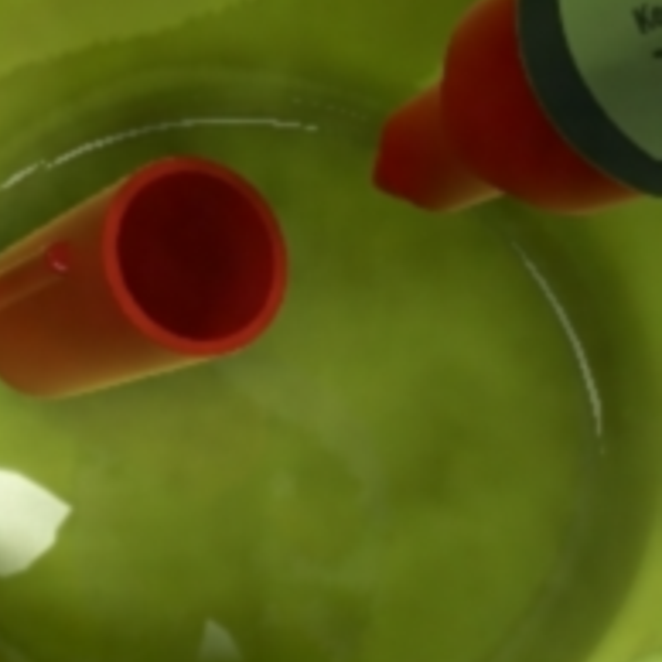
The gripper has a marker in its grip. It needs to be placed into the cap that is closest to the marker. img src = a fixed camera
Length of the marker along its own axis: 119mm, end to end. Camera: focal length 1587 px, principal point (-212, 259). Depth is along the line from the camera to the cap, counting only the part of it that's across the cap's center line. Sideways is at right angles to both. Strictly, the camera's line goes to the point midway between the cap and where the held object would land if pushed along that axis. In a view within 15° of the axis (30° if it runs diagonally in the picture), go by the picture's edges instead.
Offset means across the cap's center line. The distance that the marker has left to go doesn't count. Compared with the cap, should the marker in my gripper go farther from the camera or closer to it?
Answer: It should go farther from the camera.
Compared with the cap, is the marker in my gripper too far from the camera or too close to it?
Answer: It's too close to the camera.
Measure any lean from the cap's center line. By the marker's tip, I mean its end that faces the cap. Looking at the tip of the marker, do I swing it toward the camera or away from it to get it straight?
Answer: Toward
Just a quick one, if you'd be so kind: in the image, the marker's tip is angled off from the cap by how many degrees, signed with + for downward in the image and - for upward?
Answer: +2°
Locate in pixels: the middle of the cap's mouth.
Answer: (197, 254)
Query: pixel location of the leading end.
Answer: (379, 181)
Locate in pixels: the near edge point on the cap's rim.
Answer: (125, 285)
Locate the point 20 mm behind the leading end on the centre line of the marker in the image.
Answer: (575, 86)
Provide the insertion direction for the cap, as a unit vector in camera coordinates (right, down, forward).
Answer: [-0.25, 0.21, 0.95]
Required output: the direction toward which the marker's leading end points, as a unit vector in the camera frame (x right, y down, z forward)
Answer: [-0.20, 0.22, 0.95]
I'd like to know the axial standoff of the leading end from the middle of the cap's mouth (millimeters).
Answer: 30.0 mm
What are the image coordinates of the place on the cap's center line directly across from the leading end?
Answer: (411, 163)
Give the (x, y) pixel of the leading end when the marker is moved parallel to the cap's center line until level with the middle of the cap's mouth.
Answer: (170, 269)
